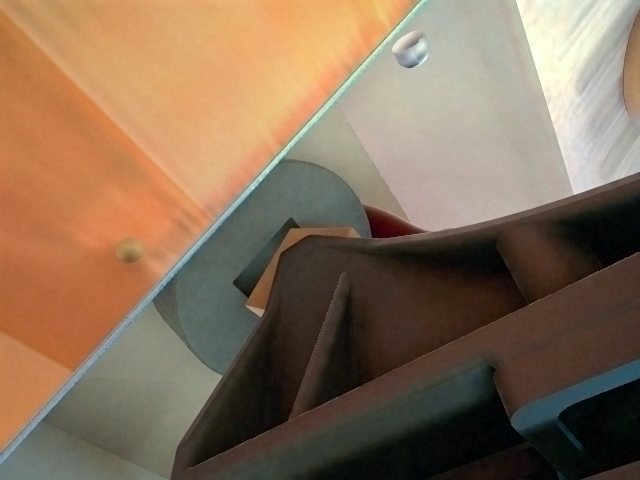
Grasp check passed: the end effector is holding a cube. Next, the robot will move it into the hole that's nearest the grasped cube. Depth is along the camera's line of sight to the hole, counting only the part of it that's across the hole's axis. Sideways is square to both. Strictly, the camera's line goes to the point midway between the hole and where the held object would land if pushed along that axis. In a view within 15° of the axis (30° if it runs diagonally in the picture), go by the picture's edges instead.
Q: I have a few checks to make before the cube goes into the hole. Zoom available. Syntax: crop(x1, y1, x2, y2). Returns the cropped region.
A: crop(150, 170, 400, 420)
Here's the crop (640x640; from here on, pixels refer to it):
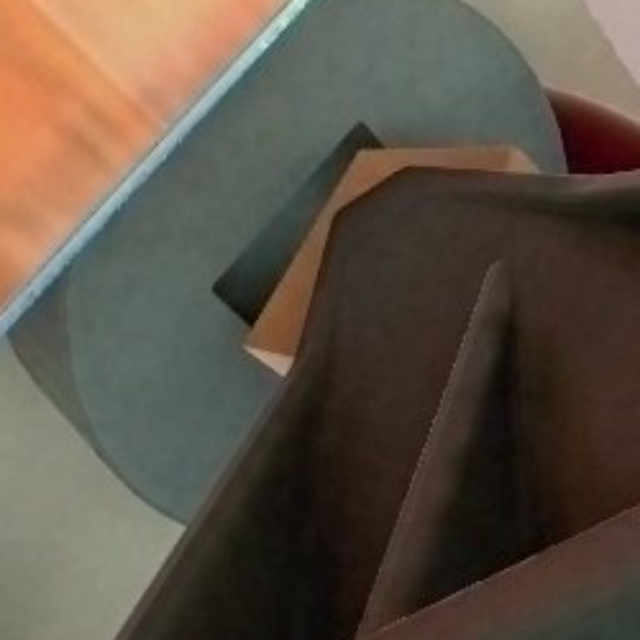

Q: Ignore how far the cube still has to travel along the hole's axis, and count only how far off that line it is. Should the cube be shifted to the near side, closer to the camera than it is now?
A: No

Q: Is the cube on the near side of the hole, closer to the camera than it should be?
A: Yes

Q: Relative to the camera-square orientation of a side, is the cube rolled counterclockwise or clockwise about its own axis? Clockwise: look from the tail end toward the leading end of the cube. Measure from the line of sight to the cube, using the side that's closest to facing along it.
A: Clockwise

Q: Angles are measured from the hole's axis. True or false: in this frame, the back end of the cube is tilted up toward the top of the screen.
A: True

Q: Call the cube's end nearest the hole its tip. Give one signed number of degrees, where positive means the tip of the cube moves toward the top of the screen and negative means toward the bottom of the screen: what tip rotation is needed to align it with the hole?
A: 12

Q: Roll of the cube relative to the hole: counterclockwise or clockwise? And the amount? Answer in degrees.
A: Counterclockwise, 5°

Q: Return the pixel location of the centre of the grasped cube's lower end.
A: (380, 307)

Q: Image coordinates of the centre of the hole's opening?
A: (352, 271)

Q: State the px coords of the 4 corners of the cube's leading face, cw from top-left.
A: (358, 147), (499, 274), (401, 461), (239, 346)

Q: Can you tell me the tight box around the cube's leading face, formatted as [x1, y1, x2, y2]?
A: [239, 147, 499, 461]

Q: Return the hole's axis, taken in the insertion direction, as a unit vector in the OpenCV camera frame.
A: [-0.58, -0.23, 0.78]

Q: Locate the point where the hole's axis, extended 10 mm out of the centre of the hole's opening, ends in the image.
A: (392, 293)

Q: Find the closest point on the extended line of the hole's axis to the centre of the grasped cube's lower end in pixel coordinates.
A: (397, 296)

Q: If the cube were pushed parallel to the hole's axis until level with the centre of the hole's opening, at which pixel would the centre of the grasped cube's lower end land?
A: (335, 281)
